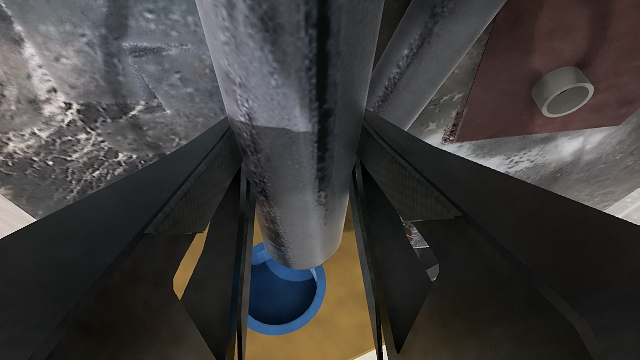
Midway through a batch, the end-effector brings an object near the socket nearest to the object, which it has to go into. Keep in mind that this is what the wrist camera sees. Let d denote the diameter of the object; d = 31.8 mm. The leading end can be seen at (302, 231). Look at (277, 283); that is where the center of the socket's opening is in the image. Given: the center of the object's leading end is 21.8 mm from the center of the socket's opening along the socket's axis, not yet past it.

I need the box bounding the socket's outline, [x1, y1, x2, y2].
[238, 246, 317, 325]
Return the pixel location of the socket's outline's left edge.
(238, 291)
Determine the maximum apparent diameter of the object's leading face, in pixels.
80 px
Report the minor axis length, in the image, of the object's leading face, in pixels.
72 px
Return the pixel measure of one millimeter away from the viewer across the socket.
2.3
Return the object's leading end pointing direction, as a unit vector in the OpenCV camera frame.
[-0.02, 0.56, 0.83]
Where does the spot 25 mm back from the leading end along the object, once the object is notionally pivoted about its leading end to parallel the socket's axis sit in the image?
(299, 199)
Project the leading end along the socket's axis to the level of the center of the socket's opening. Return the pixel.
(303, 252)
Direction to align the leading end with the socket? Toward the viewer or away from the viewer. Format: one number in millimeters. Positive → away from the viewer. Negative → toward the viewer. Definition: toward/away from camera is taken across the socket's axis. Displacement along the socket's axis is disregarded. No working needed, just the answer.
-11.5
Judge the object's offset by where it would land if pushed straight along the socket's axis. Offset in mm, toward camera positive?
-11.5 mm
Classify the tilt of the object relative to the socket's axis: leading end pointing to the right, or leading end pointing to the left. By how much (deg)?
left, 1 deg
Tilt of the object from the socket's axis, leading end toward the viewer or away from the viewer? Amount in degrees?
0 deg
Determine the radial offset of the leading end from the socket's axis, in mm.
17.7 mm
